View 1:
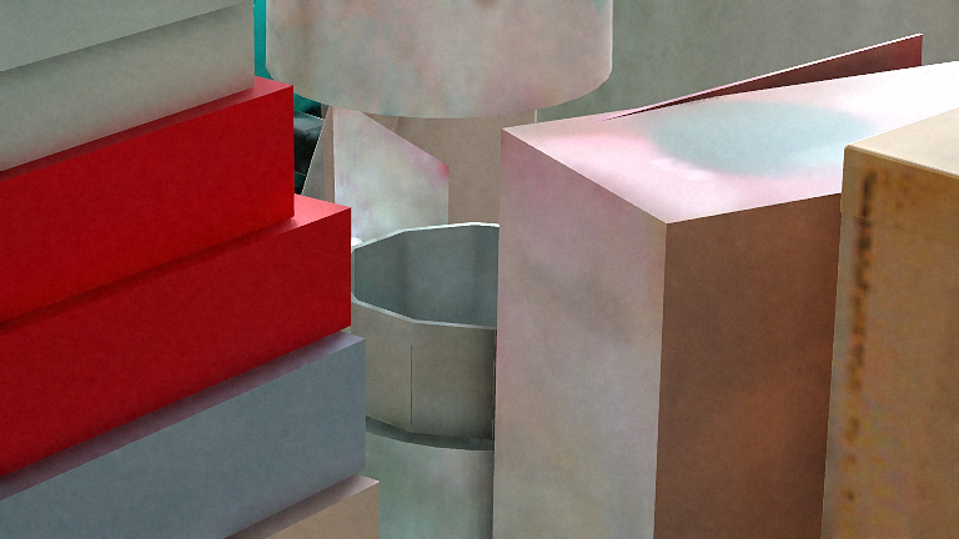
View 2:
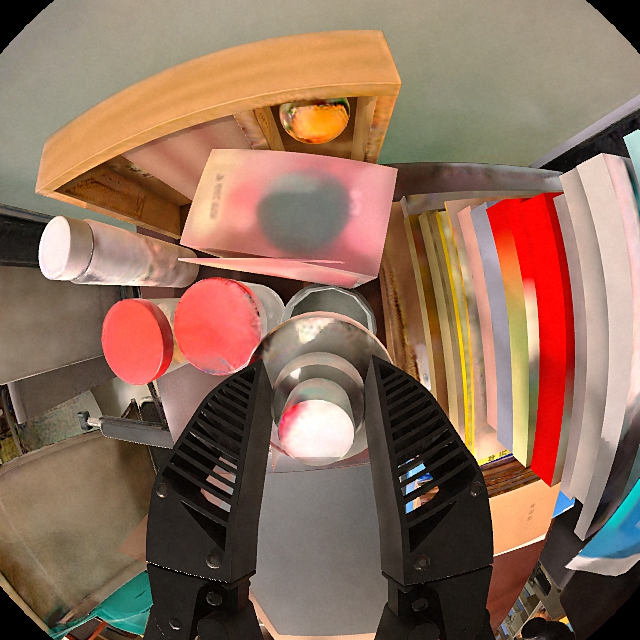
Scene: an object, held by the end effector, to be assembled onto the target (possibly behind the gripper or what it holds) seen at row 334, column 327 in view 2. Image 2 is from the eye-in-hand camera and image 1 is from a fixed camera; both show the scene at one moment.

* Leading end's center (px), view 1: (439, 62)
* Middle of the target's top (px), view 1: (484, 273)
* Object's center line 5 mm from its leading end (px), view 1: (439, 35)
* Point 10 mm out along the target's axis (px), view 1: (485, 219)
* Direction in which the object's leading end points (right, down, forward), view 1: [-0.01, 0.93, 0.37]
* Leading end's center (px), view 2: (320, 380)
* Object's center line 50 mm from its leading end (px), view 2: (316, 426)
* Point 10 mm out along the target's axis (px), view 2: (326, 337)
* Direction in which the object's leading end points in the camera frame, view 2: [0.03, -0.06, 1.00]
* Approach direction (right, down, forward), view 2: [0.05, -0.08, 1.00]
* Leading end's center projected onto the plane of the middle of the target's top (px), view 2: (323, 362)
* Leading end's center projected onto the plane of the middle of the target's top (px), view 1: (436, 246)
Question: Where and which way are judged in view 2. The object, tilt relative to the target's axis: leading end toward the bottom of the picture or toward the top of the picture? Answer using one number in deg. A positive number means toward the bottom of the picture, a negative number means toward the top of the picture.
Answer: 1
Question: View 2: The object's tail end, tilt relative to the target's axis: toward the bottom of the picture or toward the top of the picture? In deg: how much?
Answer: Up, 1 degree
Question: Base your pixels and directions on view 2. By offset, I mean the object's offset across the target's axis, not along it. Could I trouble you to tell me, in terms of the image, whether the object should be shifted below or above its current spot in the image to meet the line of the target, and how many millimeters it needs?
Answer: Above, 16.0 mm
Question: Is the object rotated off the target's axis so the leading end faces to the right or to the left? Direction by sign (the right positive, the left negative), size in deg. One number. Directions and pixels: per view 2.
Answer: -1
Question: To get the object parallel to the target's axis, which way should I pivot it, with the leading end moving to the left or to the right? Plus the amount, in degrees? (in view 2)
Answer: Right, 1 degree
